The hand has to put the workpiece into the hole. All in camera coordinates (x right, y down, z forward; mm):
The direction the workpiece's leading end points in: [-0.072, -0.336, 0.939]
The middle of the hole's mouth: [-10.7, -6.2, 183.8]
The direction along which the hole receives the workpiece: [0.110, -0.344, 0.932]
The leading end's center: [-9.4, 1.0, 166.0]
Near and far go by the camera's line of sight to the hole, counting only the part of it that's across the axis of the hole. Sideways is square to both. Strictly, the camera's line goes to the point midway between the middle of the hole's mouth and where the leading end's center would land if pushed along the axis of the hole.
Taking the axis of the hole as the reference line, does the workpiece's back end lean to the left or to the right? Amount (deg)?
9 degrees right
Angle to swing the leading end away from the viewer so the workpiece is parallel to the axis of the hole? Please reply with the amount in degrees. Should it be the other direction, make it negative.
-5
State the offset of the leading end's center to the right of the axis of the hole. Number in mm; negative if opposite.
3.3
